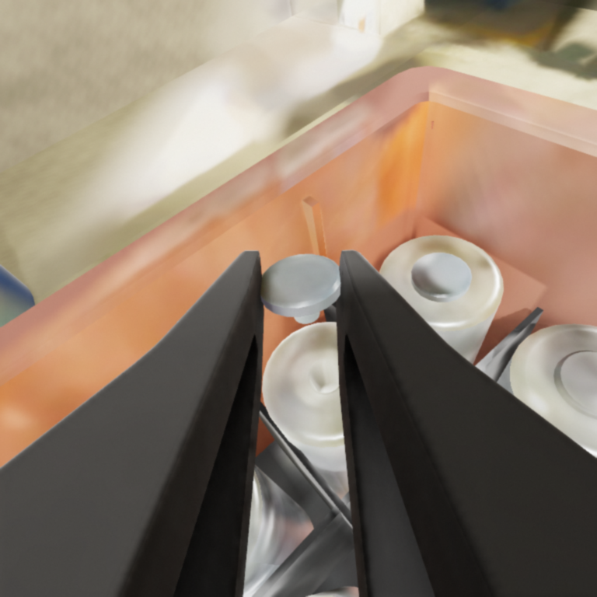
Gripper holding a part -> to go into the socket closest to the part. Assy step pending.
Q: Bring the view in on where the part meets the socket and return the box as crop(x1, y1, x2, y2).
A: crop(210, 250, 410, 450)
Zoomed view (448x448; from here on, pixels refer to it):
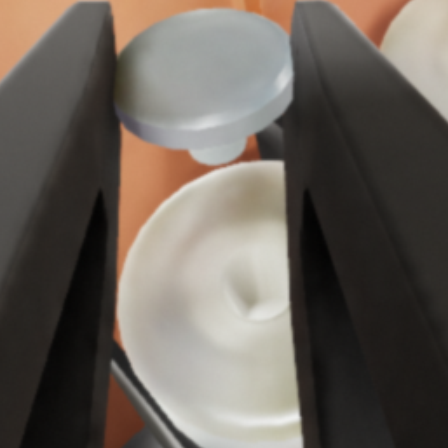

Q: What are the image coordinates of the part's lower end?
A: [217, 144]

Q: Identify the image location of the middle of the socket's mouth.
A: [258, 283]

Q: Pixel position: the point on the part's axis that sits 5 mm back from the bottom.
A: [208, 102]

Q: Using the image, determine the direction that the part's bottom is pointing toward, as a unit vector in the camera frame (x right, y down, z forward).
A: [0.16, 0.75, 0.65]

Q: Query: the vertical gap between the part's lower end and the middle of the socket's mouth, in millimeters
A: 26.4 mm

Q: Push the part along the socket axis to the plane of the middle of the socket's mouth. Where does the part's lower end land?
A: [251, 269]

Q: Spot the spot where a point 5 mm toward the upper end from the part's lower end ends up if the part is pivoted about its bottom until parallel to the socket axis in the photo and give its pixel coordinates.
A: [209, 112]

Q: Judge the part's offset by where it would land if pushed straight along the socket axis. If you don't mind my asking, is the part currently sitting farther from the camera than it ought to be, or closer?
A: farther

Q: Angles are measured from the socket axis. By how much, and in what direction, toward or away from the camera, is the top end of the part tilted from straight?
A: 13.4° away from the camera

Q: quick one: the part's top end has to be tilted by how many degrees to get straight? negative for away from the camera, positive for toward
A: +13.4°
